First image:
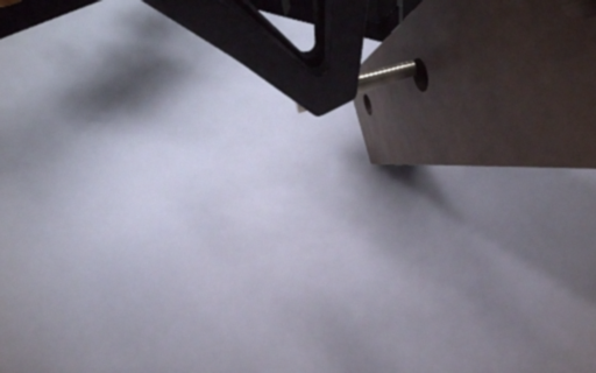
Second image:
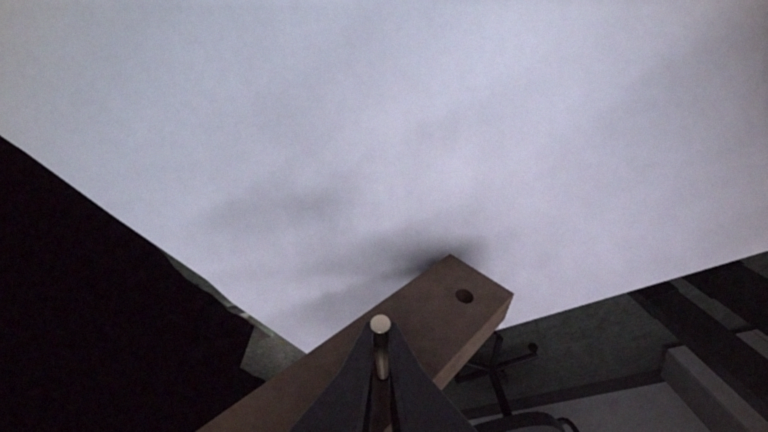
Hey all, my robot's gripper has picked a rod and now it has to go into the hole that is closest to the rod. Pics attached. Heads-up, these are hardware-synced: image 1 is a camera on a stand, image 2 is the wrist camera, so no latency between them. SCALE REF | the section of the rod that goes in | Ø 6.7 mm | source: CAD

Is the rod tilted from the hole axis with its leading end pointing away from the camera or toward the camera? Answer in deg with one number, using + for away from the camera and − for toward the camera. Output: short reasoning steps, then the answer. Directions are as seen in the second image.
Leading end at [382, 373]
30 mm back along its center line: [381, 338]
If it were straight, that would be at [379, 338]
The difference has a component of 0.4 px away from the camera
At about 2.39 px/mm, that's 0.4 / 2.39 = 0.2 mm
Its back end leans asin(0.2 / 30) = 0° that way
=> 0

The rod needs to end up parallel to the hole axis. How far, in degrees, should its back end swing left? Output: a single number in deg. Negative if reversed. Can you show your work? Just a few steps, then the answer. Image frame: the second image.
Leading end at [382, 373]
30 mm back along its center line: [381, 338]
If it were straight, that would be at [379, 338]
The difference has a component of 1.7 px right
At about 2.45 px/mm, that's 1.7 / 2.45 = 0.7 mm
Its back end leans asin(0.7 / 30) = 1° that way, so its leading end points left
=> 1

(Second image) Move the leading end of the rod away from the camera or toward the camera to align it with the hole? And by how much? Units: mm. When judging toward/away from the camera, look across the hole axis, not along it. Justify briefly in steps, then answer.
The second image: leading end at [382, 373], hole at [382, 368]
The first image: leading end at [413, 67], hole at [420, 75]
Let g be the gap along the axis, d the offset away from the second image's camera, and s the offset to the right in the second image
s ≈ -0.1 mm
In the second image it looks -2.1 mm out along the axis: 0.41 g + 0.91 d = -2.1
In the first image it looks 1.5 mm out along the axis: 0.91 g + 0.18 d + 0.37 s = 1.5
Solving: g = 2.4 mm, d = -3.4 mm
=> 3.4 mm away
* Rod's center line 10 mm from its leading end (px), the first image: [384, 75]
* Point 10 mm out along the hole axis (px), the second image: [381, 358]
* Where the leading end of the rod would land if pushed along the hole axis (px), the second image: [383, 375]
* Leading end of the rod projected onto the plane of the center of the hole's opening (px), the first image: [420, 65]

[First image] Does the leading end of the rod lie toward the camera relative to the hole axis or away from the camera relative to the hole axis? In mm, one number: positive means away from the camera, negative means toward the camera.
-1.6

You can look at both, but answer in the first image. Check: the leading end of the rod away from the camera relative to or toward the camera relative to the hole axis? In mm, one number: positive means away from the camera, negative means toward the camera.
-1.6
